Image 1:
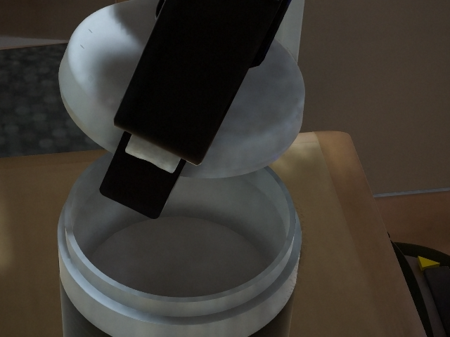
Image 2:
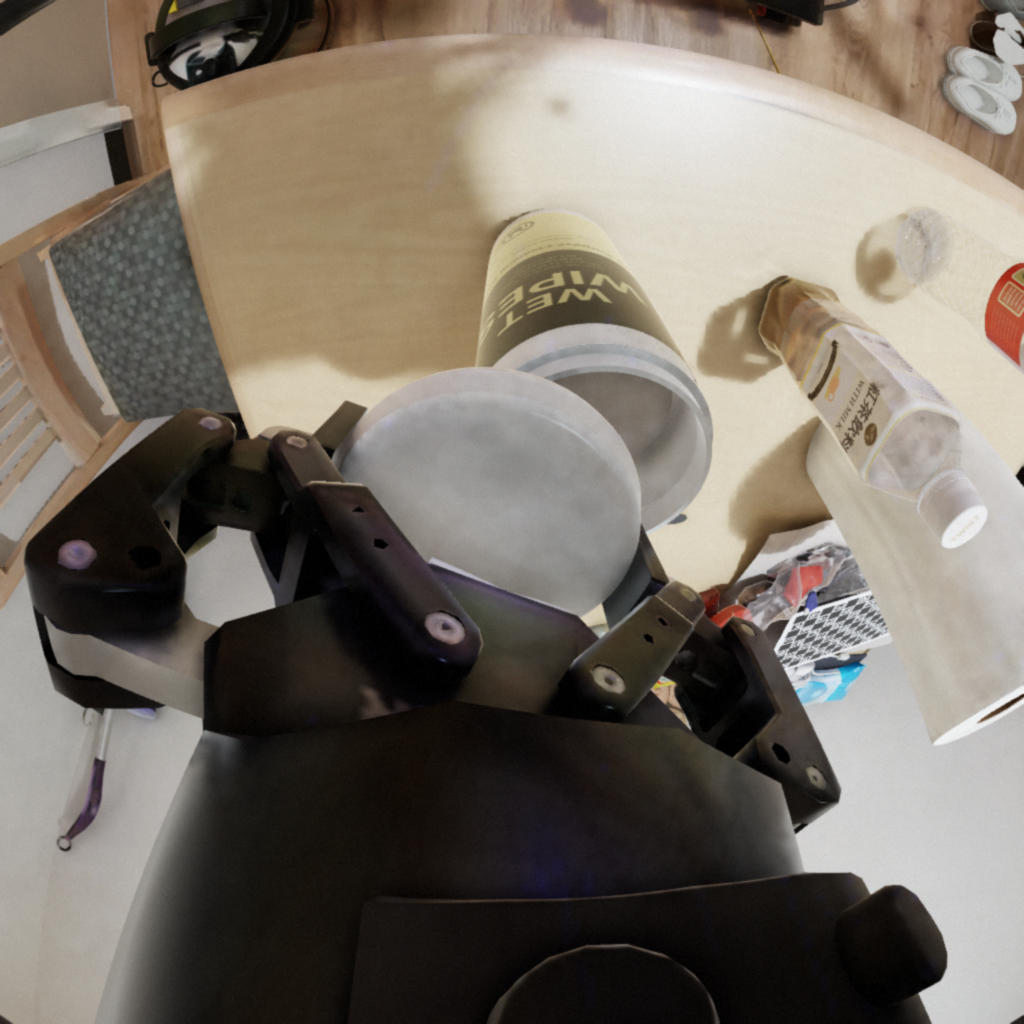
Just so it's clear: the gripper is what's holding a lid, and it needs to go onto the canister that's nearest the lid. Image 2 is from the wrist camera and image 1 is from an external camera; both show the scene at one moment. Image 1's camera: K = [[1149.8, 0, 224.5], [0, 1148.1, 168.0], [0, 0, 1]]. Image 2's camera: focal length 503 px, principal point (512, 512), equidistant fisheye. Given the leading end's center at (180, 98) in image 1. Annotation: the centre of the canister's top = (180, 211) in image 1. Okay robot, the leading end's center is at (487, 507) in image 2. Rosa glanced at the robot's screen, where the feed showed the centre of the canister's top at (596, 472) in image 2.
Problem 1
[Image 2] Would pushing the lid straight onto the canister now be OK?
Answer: Not yet. Tilt the lid's tail end 10° away from the camera, pivoting on its leading end. Shift the lid 3.34 cm right and 0.79 cm away from the camera. Then slide it straight on.
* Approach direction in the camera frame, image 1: [-0.05, 0.73, 0.68]
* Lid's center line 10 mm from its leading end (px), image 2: (484, 529)
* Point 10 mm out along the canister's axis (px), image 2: (599, 493)
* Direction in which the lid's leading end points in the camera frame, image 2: [0.04, -0.59, 0.81]
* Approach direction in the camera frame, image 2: [0.01, -0.72, 0.69]
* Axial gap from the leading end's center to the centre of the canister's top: 2.12 cm
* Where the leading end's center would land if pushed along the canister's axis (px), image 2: (490, 459)
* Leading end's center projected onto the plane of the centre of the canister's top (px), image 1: (179, 143)

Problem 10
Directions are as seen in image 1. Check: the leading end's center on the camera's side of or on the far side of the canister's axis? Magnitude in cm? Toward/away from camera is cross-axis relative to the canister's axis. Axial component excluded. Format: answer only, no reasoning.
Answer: 3.43 cm to the far side

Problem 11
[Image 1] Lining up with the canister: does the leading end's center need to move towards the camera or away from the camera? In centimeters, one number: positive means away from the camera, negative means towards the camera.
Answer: -3.43
